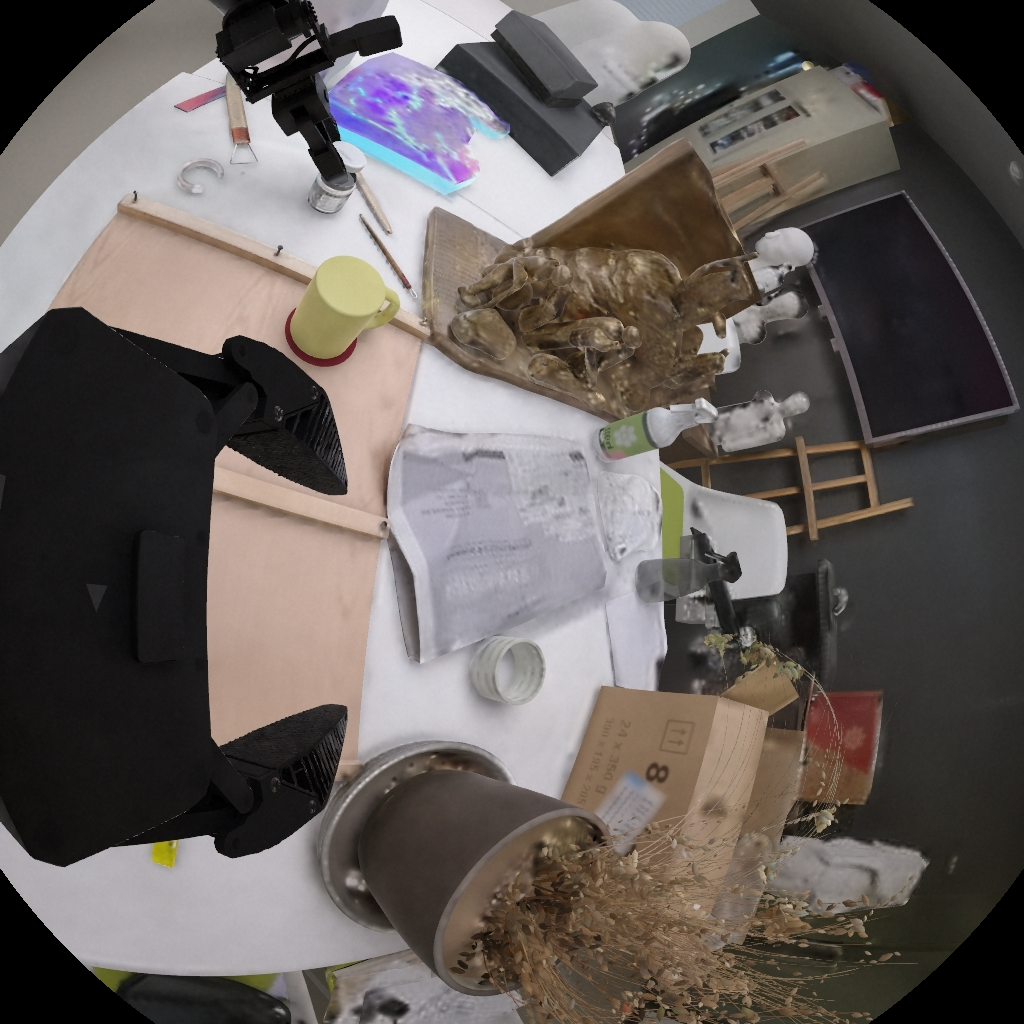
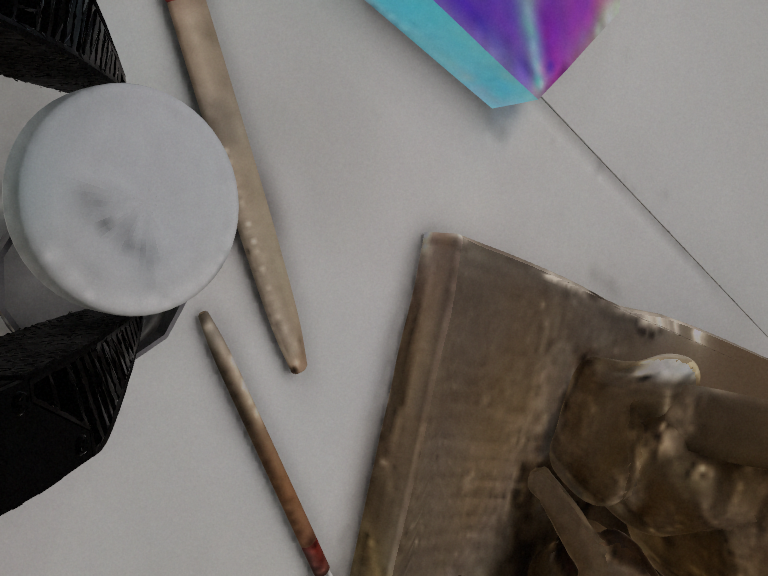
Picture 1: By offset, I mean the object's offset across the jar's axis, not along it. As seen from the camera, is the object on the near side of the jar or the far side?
far
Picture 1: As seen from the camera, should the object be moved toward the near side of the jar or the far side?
near
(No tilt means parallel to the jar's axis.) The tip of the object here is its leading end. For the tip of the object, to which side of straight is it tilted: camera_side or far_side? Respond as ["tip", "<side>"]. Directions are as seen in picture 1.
["tip", "camera_side"]
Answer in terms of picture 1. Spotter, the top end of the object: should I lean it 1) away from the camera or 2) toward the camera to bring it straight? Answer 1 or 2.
2
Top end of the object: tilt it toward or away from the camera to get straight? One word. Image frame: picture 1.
toward
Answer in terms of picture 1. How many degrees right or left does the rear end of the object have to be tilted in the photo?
7.0° left.
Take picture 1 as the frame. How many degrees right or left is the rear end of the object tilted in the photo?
7.0° right.
